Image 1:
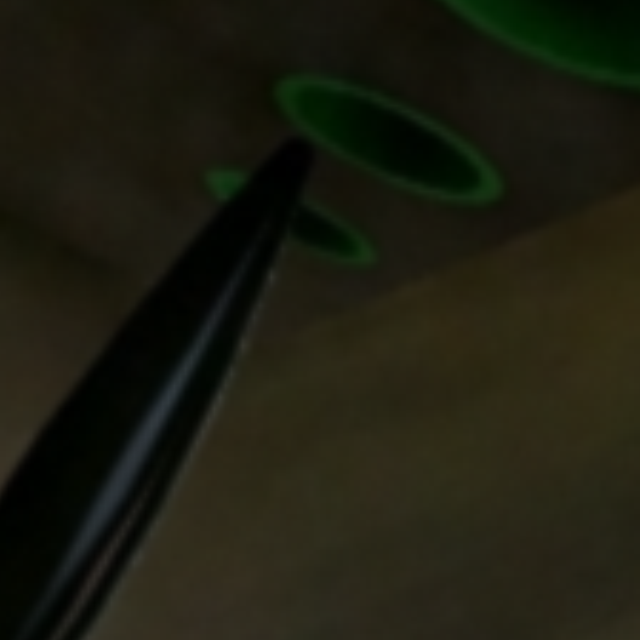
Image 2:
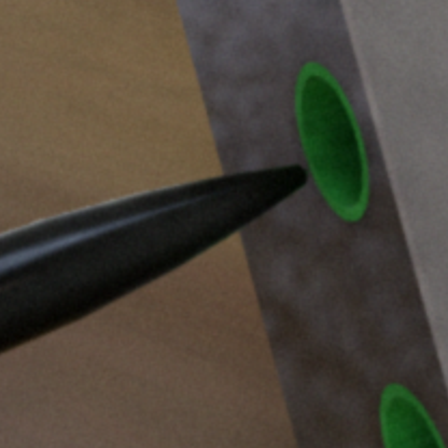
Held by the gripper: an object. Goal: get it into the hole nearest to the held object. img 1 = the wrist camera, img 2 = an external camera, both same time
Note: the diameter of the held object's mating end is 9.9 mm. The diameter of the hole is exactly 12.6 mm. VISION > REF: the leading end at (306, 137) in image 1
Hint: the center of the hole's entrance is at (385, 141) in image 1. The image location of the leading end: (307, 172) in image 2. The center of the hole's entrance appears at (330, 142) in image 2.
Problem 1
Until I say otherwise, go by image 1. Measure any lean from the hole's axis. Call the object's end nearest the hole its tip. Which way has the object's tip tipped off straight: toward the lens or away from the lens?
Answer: Toward the lens, by 5°.
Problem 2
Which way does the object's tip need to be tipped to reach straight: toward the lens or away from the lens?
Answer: Away from the lens, by 5°.
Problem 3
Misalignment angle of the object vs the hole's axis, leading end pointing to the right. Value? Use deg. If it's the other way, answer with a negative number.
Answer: 3
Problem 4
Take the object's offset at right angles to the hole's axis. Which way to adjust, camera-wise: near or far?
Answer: Near.
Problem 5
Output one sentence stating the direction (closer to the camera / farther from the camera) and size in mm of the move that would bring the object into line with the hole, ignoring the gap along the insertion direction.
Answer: Move it 1.9 mm closer to the camera.
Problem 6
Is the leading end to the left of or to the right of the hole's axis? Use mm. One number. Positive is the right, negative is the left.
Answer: -4.4
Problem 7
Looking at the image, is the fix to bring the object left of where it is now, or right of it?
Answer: The fix is to bring it right.
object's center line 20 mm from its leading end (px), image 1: (140, 407)
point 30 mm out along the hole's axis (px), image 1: (152, 568)
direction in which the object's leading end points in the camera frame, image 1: [0.52, -0.85, -0.08]
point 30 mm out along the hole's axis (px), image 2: (18, 233)
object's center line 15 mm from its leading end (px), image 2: (162, 229)
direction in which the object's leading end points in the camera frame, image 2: [0.90, -0.33, 0.28]
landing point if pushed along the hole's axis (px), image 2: (321, 168)
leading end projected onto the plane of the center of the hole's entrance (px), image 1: (317, 117)
